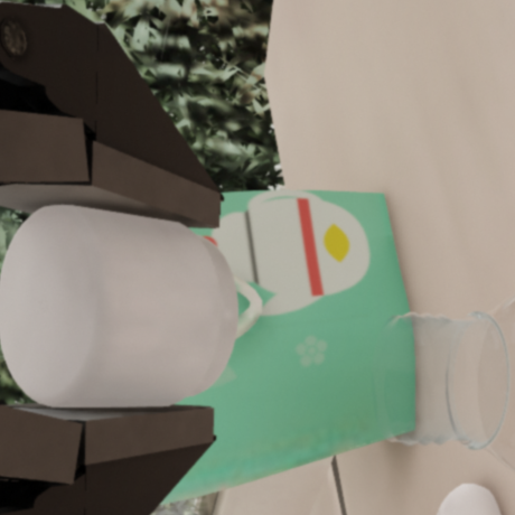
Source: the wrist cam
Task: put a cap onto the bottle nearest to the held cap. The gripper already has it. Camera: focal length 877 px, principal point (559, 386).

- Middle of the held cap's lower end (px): (186, 315)
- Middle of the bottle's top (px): (402, 378)
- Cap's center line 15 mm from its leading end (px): (104, 309)
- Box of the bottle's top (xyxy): [380, 311, 428, 444]
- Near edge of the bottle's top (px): (428, 381)
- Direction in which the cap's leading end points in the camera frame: [0.54, 0.00, 0.84]
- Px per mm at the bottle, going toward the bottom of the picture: 5.0
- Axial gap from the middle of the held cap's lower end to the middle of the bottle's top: 40.3 mm
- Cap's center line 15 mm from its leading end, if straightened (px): (90, 310)
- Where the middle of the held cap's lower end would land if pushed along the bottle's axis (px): (402, 327)

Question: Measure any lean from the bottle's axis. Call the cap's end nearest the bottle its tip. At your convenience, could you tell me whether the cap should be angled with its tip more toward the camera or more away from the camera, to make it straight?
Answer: Toward

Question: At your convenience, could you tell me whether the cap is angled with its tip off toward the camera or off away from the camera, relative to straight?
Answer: Away

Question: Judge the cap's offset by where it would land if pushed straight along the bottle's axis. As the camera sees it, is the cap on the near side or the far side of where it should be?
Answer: the far side

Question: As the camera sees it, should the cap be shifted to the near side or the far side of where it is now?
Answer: the near side
